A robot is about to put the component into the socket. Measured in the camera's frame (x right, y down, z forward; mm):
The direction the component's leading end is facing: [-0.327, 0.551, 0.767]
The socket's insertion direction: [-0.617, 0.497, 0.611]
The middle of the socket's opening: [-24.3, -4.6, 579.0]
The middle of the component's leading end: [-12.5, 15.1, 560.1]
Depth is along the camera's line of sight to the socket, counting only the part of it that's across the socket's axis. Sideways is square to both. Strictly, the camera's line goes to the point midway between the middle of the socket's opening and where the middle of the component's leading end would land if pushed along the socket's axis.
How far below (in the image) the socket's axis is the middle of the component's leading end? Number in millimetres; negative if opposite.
22.4
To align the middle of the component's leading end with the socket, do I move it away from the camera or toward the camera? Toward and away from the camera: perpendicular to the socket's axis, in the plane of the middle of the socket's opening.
Away
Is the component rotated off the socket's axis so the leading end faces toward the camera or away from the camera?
Away
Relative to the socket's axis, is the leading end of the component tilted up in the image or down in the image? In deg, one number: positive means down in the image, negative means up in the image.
13
